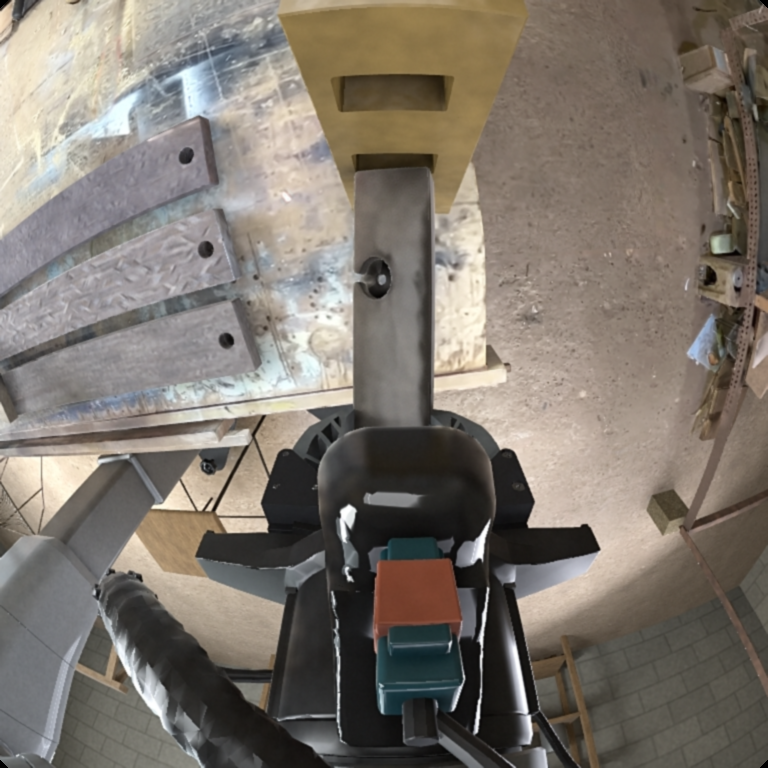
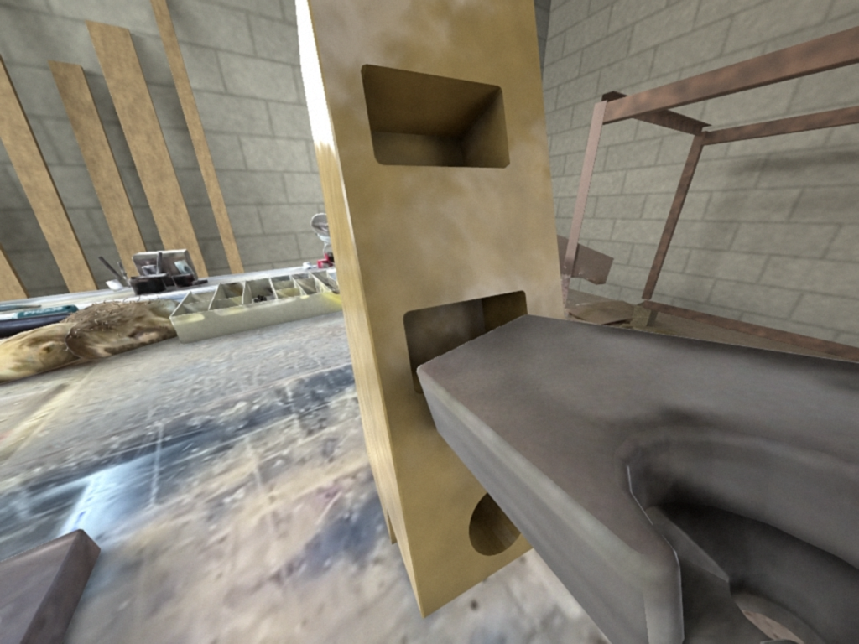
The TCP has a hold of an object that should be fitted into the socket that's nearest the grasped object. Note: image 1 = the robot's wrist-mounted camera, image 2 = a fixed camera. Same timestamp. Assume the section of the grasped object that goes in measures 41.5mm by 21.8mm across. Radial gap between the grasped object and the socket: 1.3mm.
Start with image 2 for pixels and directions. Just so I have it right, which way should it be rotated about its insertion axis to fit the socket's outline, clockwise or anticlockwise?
Clockwise
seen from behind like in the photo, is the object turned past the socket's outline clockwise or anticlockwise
anticlockwise
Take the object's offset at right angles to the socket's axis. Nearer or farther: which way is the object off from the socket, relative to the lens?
Farther
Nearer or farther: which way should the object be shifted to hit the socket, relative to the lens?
Nearer
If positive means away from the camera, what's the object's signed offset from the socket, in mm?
+4.2 mm
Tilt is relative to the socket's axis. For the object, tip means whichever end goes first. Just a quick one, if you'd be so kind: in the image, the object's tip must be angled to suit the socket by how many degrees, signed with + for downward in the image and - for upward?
+3.4°
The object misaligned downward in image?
Yes
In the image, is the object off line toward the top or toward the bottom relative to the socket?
Toward the bottom
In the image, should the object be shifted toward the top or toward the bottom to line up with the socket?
Toward the top
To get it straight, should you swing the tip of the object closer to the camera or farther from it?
farther
